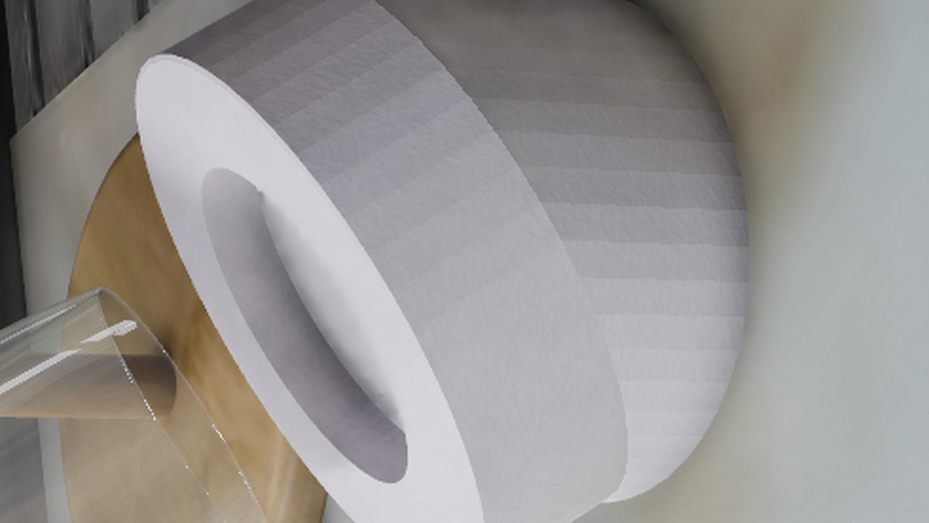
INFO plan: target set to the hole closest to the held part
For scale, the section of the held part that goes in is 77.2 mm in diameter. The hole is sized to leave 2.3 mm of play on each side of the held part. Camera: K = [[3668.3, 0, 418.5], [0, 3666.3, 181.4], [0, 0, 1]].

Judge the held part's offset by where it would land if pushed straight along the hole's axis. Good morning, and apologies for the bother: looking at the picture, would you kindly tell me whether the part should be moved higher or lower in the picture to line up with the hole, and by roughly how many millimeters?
Higher, by 5 mm

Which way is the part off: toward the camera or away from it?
Away from the camera, 12 mm.

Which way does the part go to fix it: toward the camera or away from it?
Toward the camera, 12 mm.

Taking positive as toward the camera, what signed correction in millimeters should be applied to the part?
+12 mm

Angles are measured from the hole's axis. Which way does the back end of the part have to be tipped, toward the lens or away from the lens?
Toward the lens
